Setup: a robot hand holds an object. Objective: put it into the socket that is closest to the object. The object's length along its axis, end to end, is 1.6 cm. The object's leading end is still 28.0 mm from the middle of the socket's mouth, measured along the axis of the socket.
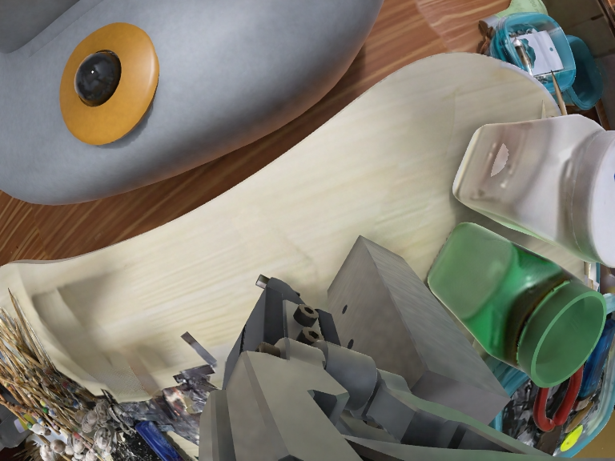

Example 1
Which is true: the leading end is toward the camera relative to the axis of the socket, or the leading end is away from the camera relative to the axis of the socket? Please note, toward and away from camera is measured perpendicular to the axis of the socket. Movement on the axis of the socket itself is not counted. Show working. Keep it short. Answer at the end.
Leading end at (297, 298), socket at (350, 344)
Gap along the axis ≈ 28.0 mm
Pushed straight in, it lands at (361, 328)
Its miss has a component of 3.5 px toward the camera
Scale that way ≈ 0.87 px/mm
Offset = 3.5 / 0.87 = 4.0 mm
Final answer: Toward

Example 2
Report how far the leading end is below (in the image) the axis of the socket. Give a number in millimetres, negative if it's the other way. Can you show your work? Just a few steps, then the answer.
Leading end at (297, 298), socket at (350, 344)
Gap along the axis ≈ 28.0 mm
Pushed straight in, it lands at (361, 328)
Its miss has a component of 19.5 px up in the image
Scale that way ≈ 2.51 px/mm
Offset = 19.5 / 2.51 = 7.8 mm
Final answer: -7.8

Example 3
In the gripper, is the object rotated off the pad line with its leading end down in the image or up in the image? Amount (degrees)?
0 degrees

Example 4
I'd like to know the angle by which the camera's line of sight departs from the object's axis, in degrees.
78

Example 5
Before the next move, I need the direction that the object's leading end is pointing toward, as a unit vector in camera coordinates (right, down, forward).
[0.88, 0.46, 0.14]
